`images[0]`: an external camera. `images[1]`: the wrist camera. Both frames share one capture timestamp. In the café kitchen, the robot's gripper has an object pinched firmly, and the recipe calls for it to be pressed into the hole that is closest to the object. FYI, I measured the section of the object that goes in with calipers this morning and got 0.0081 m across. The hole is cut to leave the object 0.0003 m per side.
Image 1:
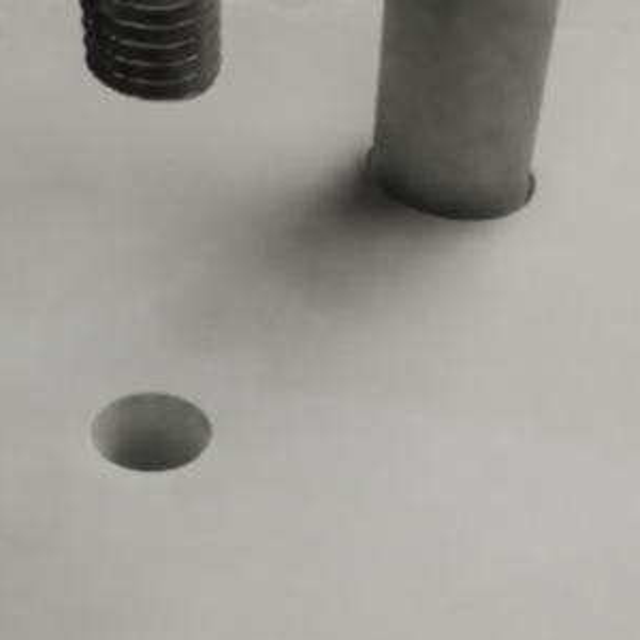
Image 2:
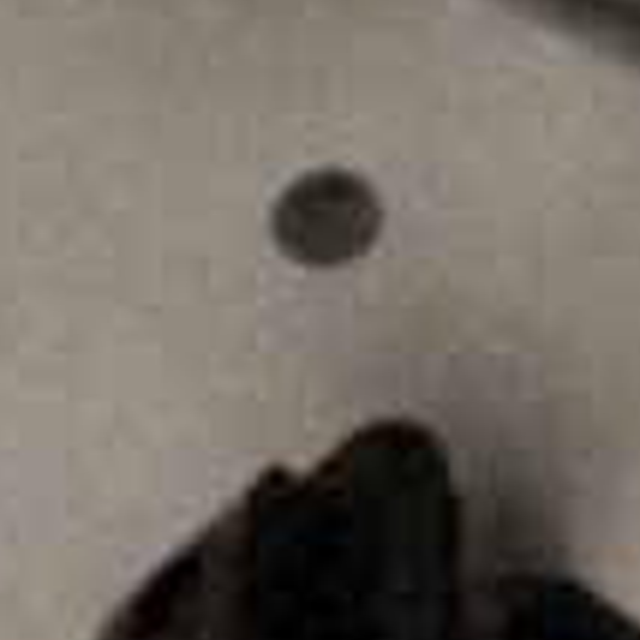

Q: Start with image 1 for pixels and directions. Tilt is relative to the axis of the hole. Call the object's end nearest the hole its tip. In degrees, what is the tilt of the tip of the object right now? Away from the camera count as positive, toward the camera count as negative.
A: +7°
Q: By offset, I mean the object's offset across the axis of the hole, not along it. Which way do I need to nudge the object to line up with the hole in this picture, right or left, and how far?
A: Left, 1.7 mm
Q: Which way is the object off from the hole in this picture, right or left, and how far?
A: Right, 1.7 mm
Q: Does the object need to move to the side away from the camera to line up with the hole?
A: No
